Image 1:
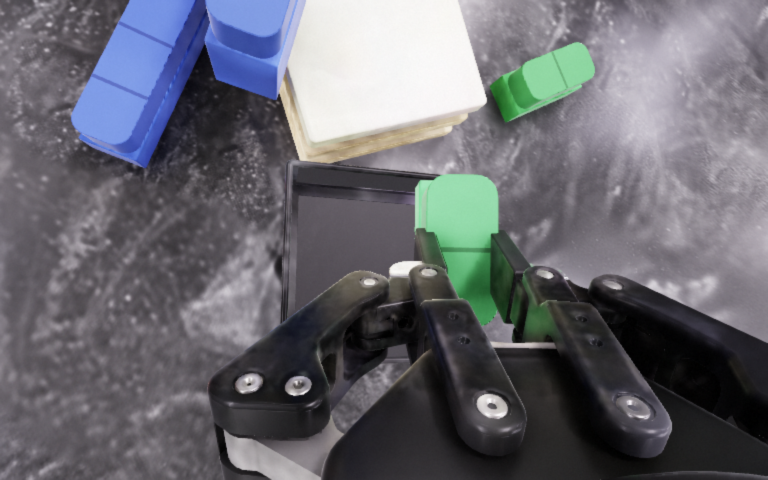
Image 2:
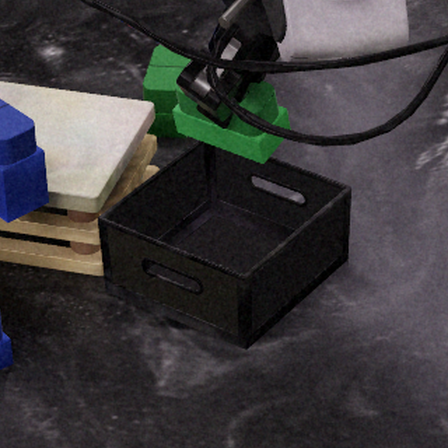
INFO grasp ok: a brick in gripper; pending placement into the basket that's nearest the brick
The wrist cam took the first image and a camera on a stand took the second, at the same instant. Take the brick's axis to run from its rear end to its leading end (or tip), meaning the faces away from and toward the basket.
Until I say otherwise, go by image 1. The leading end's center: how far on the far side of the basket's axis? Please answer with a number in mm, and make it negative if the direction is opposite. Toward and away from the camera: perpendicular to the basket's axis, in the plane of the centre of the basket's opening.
20.7
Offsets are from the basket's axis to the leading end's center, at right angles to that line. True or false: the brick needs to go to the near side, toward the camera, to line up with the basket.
True
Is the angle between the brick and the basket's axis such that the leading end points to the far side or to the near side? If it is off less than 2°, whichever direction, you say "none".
Far side
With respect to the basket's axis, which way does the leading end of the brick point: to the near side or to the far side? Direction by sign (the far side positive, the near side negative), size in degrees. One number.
14
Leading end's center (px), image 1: (446, 251)
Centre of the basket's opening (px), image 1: (385, 265)
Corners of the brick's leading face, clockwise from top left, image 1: (415, 187), (478, 188), (477, 317), (413, 316)
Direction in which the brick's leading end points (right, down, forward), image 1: [-0.02, 0.05, 1.00]
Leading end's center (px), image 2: (234, 131)
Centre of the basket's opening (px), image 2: (226, 202)
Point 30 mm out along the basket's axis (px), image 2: (224, 160)
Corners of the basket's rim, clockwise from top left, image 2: (102, 217), (208, 135), (346, 187), (245, 275)
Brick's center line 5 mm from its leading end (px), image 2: (232, 125)
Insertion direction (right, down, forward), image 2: [0.02, 0.83, 0.56]
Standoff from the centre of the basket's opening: 36.9 mm
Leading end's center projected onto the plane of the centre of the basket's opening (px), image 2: (236, 182)
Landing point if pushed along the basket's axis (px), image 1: (419, 253)
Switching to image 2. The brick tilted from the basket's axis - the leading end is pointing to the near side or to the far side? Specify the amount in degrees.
Far side, 12°
